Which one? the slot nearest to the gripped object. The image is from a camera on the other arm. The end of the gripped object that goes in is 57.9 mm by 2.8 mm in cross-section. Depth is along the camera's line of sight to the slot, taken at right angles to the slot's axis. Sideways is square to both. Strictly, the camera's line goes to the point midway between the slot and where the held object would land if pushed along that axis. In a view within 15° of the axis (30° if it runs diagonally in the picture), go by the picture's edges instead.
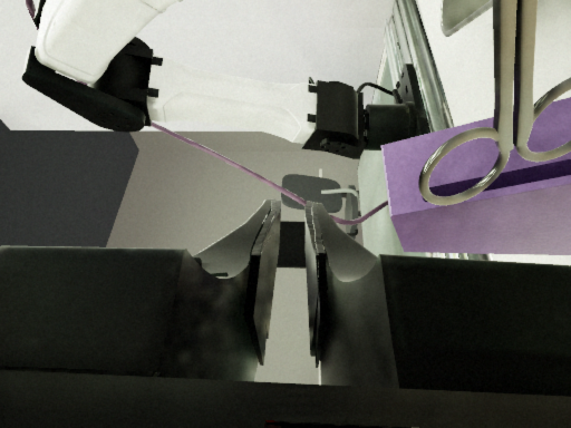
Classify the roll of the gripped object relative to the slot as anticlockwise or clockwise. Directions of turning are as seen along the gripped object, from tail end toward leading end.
Anticlockwise

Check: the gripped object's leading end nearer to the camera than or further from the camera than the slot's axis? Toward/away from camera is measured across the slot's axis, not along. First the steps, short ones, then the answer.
Leading end at (512, 176), slot at (514, 177)
Gap along the axis ≈ 8.7 mm
Pushed straight in, it lands at (510, 190)
Its miss has a component of 13.0 px nearer to the camera
Scale that way ≈ 2.41 px/mm
Offset = 13.0 / 2.41 = 5.4 mm
Answer: Nearer

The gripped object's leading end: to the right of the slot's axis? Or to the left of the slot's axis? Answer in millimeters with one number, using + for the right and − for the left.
-0.5

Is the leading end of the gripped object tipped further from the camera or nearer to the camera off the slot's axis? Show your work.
If it were straight, the gripped object would be seen about 35° from end-on
It's seen about 37° from end-on
Its tail end leans 37 - 35 = 2° further from the camera, so its leading end points nearer to the camera
Answer: Nearer

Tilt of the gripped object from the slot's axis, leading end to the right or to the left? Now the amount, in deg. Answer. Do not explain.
Right, 3°

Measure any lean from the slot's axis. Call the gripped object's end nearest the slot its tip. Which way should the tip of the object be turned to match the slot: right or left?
Left
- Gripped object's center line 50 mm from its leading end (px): (514, 42)
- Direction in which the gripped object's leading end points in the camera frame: [0.45, 0.53, 0.72]
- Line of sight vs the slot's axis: 34°
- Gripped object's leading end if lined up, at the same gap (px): (515, 162)
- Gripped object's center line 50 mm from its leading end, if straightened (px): (527, 46)
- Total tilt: 4°
